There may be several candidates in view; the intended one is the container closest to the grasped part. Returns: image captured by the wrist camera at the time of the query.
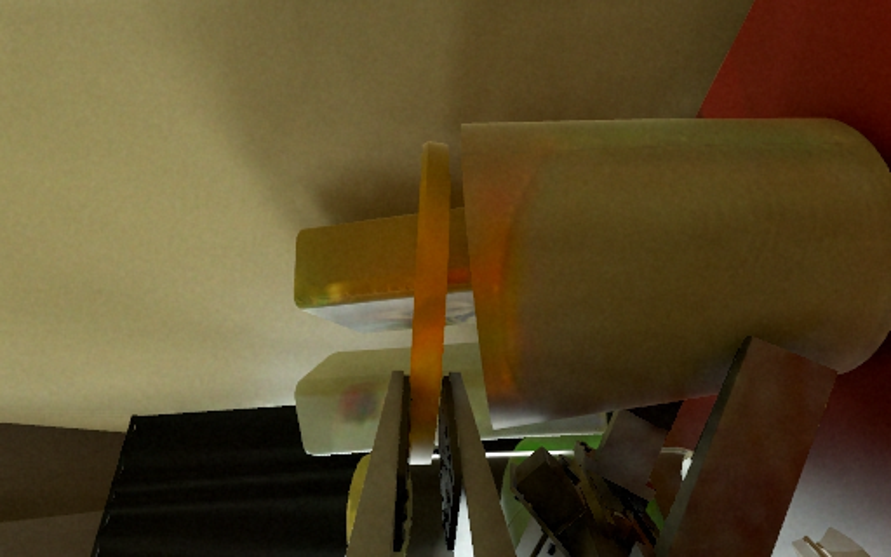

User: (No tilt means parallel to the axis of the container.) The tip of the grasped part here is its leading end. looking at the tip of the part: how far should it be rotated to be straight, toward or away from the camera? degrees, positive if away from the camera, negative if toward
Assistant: -12°
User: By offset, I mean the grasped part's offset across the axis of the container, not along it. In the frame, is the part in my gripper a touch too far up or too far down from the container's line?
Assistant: down
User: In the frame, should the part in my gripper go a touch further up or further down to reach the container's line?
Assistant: up
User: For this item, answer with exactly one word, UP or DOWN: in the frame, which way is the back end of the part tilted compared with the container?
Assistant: UP
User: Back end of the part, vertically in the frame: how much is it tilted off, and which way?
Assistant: 9°, up
